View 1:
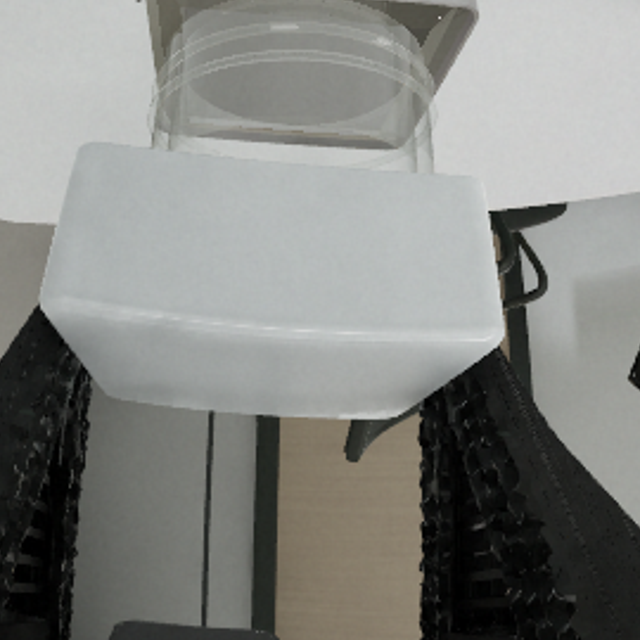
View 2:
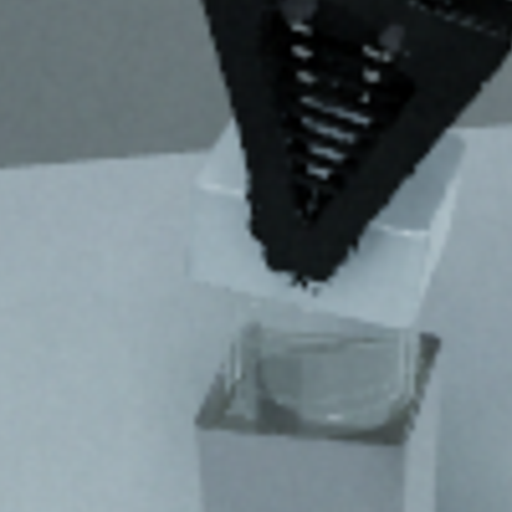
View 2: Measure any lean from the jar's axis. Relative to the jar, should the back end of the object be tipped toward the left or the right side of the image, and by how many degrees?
Toward the left side, 9 degrees
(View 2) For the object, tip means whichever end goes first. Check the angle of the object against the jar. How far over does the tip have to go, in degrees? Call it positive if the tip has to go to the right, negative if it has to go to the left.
+9°
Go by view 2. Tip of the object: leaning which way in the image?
Left
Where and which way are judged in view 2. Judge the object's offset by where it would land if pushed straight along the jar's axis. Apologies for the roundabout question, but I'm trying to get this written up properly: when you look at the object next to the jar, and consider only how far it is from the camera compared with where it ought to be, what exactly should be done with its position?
Move it closer to the camera
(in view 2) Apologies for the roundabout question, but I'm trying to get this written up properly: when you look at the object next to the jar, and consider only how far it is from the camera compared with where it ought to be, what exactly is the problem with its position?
It's too far from the camera
